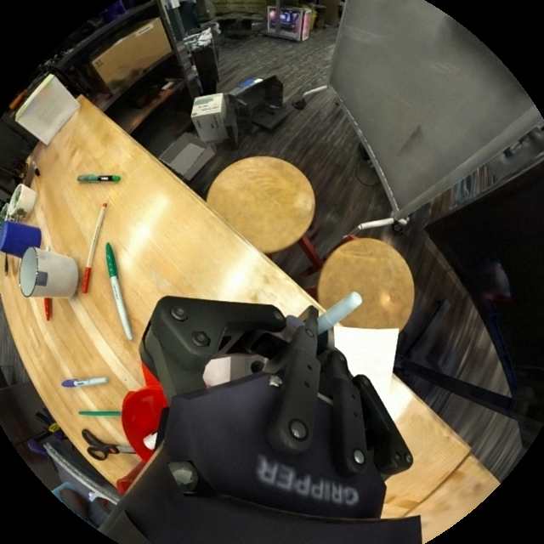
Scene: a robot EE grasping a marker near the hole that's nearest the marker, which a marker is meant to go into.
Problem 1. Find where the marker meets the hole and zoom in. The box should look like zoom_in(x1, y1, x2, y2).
zoom_in(210, 330, 310, 430)
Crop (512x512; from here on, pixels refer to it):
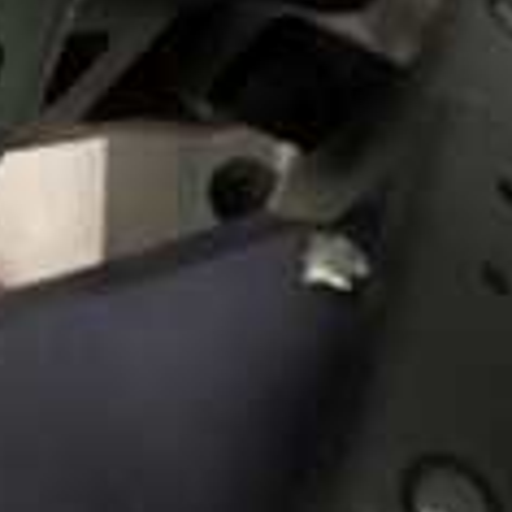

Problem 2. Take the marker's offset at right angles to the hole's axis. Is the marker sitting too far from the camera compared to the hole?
No

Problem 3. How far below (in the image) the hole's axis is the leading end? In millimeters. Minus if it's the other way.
-1.6

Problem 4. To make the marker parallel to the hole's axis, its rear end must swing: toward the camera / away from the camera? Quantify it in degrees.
Can't tell exactly from this view: probably between 28.0 degrees toward and 9.0 degrees away. A closer look or another angle would help.

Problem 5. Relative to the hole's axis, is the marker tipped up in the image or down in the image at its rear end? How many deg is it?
Can't tell exactly from this view: somewhere between 27.0 degrees up and 9.0 degrees down. A closer look or another angle would help.

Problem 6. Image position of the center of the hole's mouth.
(247, 196)

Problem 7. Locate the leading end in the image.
(281, 168)

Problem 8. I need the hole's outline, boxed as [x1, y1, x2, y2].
[208, 156, 284, 236]

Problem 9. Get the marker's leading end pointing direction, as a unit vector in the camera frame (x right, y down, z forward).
[-0.48, 0.61, 0.63]

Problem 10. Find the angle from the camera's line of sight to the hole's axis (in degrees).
29.3 degrees

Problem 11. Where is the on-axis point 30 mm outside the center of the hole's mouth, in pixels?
(327, 154)

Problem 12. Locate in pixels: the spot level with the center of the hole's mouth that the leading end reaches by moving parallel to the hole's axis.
(233, 193)
